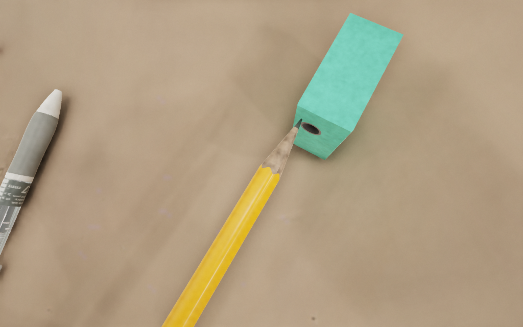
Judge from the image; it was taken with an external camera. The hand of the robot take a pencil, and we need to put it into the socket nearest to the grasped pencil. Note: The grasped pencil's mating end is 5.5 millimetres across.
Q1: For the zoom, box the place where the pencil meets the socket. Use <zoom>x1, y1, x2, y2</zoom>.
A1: <zoom>200, 60, 350, 210</zoom>
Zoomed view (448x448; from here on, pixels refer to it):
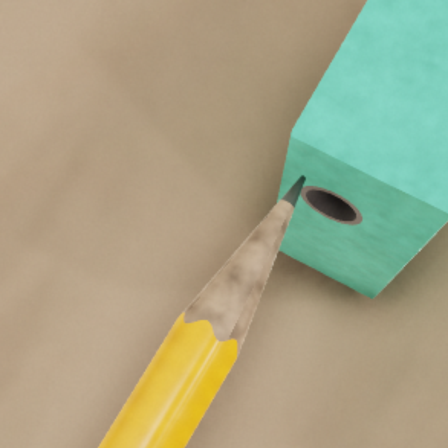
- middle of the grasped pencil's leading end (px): [304, 176]
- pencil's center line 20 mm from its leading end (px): [208, 335]
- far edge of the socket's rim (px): [325, 214]
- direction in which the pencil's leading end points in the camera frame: [0.51, -0.84, 0.20]
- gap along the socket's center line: 0.1 cm
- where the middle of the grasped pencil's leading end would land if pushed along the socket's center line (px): [307, 169]
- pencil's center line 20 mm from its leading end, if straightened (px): [211, 338]
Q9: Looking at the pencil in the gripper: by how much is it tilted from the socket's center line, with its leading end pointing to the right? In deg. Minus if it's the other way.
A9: 1.0
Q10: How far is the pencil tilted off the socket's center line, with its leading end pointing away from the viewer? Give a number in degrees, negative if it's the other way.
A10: 3.3
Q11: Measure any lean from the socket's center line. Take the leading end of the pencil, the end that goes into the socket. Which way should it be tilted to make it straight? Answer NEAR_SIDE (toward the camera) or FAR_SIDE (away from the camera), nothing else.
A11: NEAR_SIDE
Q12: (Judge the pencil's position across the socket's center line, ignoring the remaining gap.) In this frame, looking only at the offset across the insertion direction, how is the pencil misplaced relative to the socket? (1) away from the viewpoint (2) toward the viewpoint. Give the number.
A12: 2
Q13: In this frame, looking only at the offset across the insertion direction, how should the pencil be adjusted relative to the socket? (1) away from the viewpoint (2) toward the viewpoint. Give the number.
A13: 1
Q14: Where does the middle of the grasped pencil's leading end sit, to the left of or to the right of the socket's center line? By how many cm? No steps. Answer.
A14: left, 0.4 cm
